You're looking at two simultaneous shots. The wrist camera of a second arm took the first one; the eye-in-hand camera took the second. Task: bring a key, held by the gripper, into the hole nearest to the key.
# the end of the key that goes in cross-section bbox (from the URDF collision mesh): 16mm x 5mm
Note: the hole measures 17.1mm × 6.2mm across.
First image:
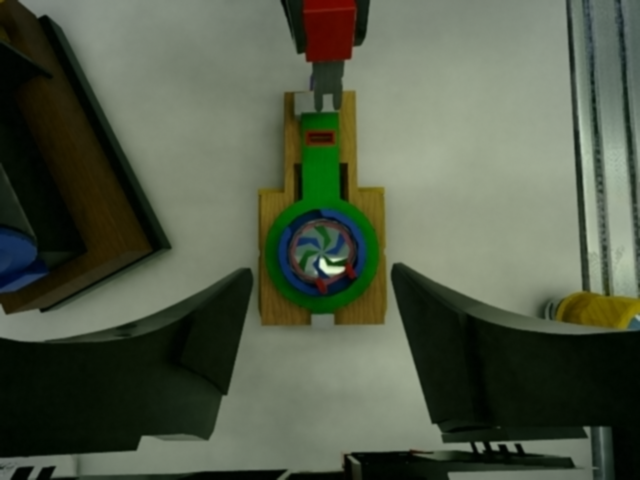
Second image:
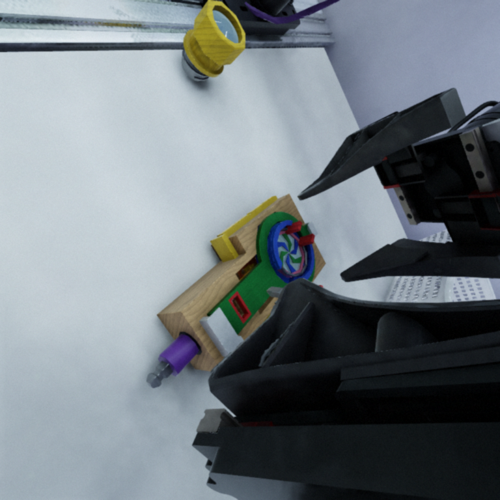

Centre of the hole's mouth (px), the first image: (320, 138)
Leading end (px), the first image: (327, 109)
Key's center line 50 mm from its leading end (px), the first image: (328, 8)
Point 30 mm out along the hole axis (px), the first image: (319, 115)
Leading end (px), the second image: (272, 297)
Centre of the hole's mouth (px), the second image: (240, 307)
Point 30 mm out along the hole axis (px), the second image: (267, 304)
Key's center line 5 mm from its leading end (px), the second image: (276, 297)
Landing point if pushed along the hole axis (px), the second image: (237, 301)
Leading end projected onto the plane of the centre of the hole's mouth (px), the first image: (326, 138)
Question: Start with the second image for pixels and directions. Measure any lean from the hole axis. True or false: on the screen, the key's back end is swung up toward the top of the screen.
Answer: False
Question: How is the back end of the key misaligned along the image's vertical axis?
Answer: Tilted down
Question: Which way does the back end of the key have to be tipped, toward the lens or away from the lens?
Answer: Away from the lens
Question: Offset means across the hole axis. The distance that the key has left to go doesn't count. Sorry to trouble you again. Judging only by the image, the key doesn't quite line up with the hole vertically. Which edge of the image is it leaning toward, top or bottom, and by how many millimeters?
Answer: Top, 4 mm
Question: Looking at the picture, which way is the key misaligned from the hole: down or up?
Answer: Up
